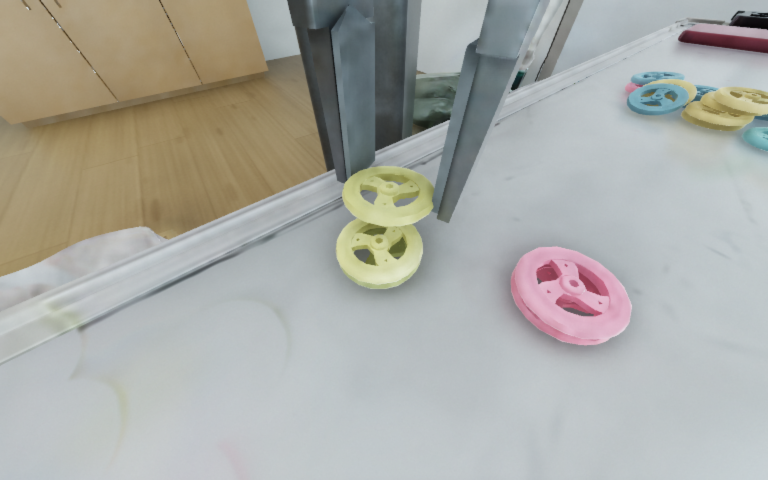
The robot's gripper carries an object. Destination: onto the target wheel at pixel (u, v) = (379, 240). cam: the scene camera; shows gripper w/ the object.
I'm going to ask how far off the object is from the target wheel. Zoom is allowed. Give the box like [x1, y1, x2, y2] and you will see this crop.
[310, 130, 490, 310]
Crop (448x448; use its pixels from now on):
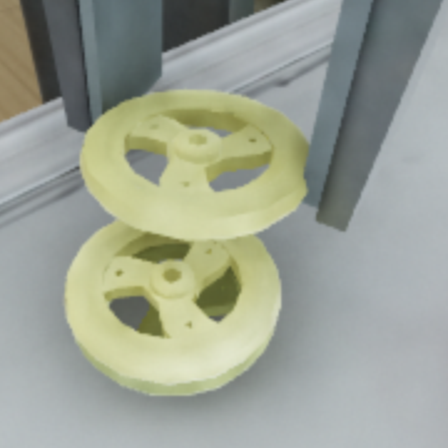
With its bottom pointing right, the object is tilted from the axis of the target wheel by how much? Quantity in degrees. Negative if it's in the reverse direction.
-2
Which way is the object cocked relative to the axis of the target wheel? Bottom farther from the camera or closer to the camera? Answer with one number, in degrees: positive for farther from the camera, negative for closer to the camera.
-4
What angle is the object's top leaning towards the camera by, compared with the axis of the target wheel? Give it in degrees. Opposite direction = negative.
-4
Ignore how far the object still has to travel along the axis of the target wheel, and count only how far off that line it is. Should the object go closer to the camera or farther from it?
Closer
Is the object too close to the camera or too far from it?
Too far
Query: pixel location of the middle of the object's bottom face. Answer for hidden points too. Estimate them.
x=196, y=171
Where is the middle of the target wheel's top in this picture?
x=172, y=275
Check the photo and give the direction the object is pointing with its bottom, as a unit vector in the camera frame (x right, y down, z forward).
[-0.03, 0.71, 0.71]
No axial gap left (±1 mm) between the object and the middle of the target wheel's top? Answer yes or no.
No
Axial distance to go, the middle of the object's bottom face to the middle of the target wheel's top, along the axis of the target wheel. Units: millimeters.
11 mm
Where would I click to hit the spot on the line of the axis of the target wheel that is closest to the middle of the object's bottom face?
x=170, y=219
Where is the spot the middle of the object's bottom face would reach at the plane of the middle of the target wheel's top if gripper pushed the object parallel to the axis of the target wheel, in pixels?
x=196, y=229
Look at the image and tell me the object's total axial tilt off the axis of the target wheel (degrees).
5°
